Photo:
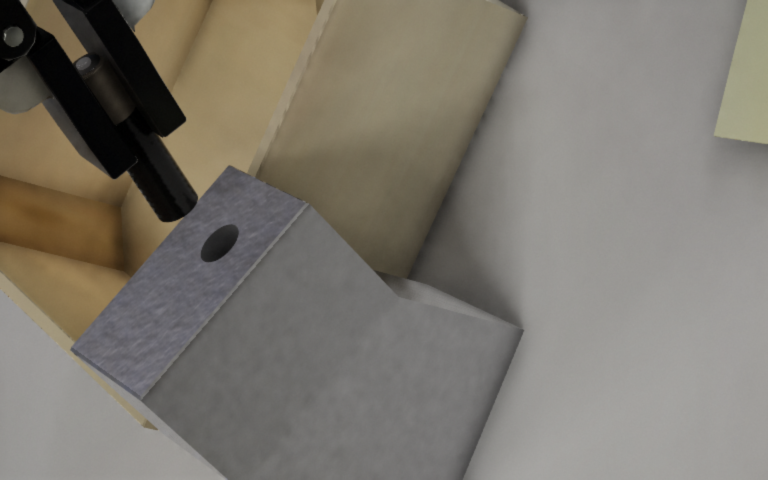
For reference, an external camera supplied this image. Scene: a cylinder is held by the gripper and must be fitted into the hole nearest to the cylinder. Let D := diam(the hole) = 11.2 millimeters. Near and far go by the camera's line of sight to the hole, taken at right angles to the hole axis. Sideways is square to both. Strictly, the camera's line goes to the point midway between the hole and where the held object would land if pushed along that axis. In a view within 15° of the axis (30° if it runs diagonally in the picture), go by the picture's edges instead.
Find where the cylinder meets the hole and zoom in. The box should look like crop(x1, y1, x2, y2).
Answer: crop(10, 80, 300, 370)
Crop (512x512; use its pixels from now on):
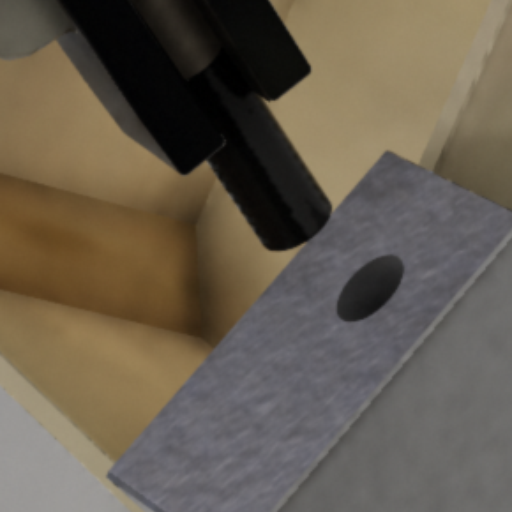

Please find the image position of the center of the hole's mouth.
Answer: [370, 288]

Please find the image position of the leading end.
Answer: [297, 224]

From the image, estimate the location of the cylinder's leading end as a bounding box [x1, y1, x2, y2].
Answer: [262, 197, 333, 252]

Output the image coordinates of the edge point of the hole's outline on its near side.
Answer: [385, 303]

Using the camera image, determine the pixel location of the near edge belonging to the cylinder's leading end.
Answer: [312, 239]

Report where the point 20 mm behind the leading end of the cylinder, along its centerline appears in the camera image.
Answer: [223, 112]

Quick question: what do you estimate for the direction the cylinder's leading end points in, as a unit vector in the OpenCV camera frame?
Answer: [0.43, 0.72, 0.55]

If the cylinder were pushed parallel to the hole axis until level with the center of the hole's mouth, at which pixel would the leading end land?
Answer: [357, 284]

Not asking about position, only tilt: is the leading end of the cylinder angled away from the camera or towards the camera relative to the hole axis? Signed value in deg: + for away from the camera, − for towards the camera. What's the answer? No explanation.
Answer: +1

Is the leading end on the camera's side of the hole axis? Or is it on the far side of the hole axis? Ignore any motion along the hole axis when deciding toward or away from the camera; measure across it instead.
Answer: far side

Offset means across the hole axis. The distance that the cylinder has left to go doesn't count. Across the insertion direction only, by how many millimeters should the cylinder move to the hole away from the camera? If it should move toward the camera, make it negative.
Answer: -3.2 mm
